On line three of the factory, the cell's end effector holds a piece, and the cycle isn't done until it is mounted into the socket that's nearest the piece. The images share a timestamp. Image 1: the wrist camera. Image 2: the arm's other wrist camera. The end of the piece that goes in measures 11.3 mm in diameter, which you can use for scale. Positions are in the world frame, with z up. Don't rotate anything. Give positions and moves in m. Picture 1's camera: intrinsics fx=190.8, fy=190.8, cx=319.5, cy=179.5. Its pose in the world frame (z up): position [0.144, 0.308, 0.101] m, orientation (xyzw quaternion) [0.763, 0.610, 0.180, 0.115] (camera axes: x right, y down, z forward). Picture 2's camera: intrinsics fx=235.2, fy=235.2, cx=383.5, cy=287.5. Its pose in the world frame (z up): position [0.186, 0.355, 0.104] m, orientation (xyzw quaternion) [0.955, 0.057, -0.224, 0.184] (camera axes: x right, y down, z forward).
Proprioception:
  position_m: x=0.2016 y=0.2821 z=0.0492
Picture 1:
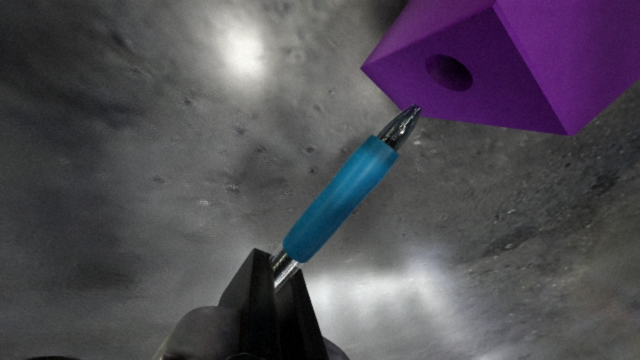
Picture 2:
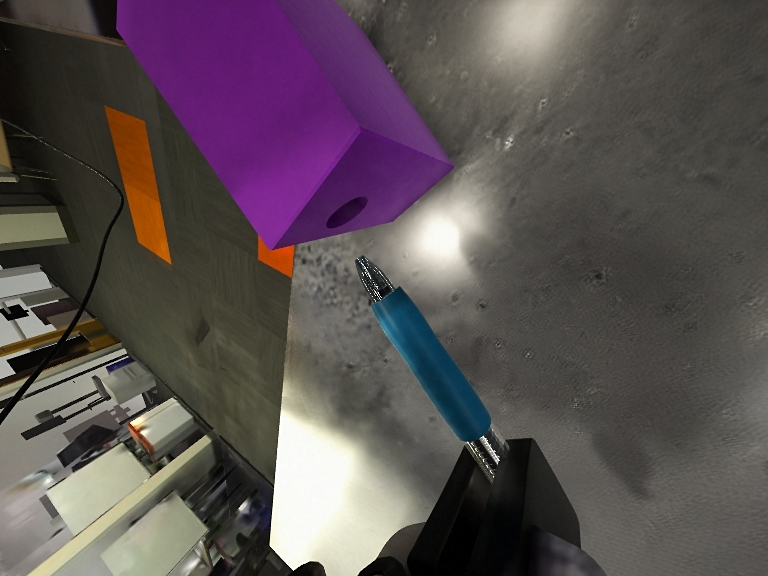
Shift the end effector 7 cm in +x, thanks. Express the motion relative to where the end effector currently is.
x=0.0700 y=0.0000 z=0.0000
